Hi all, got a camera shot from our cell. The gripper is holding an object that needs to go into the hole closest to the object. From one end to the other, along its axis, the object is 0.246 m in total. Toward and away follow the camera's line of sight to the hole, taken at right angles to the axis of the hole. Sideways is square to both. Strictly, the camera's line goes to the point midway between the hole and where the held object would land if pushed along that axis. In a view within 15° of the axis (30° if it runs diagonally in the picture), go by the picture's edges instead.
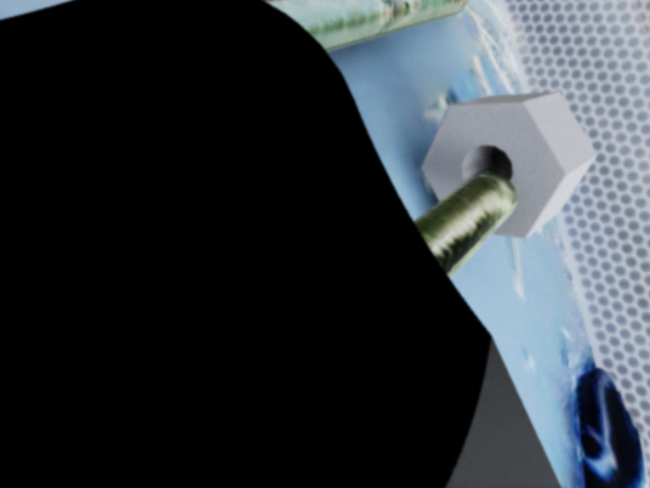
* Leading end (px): [490, 196]
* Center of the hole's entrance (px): [486, 170]
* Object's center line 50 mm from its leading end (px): [444, 237]
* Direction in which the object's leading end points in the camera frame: [0.58, -0.33, 0.75]
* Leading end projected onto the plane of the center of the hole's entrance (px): [512, 183]
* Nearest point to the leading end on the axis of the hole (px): [462, 181]
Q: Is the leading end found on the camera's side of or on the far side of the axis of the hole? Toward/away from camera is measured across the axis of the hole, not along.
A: Camera's side
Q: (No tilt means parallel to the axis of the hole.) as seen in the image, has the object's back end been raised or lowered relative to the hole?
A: it's been lowered.
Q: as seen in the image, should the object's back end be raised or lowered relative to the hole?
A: it should be raised.
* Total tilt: 6.3°
